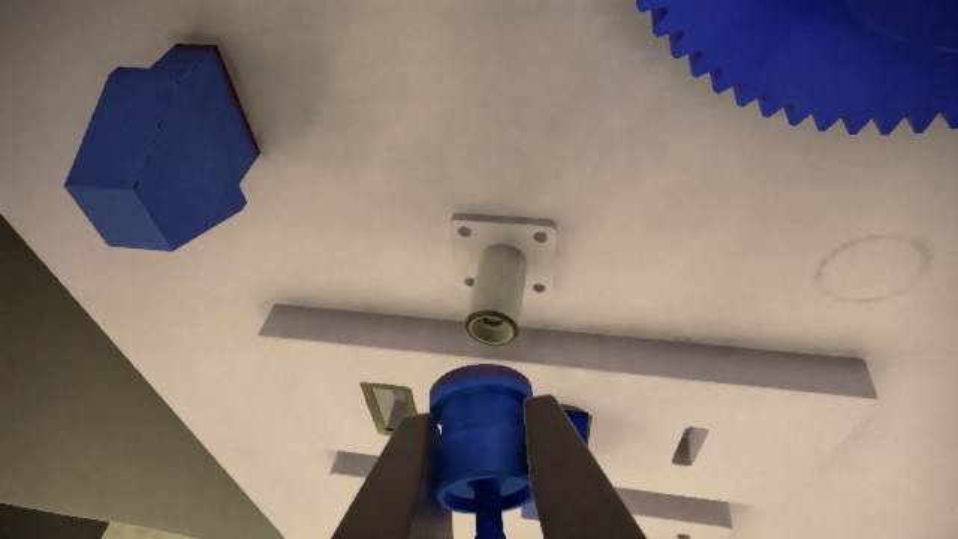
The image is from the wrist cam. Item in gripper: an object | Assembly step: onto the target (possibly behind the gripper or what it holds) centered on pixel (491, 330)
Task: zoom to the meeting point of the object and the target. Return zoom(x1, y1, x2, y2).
zoom(310, 199, 650, 539)
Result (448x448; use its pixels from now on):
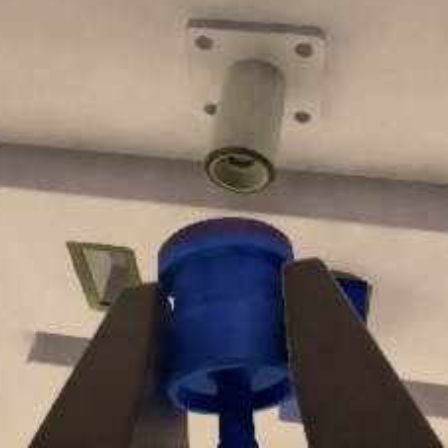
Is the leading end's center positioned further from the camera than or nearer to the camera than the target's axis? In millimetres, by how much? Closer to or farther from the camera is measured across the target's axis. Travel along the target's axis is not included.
0.6 mm further
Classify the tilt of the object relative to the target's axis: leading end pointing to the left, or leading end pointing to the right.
Left
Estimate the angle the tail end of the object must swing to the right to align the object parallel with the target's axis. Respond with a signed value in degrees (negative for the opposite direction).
-13
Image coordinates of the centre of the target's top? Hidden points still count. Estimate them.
(239, 173)
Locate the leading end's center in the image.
(224, 250)
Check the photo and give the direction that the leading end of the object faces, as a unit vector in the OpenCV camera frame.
[-0.06, -0.75, 0.66]
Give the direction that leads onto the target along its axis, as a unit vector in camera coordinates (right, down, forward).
[0.16, -0.72, 0.67]
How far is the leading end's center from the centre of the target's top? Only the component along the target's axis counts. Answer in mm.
10.1 mm
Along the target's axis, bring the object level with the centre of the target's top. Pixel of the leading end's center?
(238, 176)
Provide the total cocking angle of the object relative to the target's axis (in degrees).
13
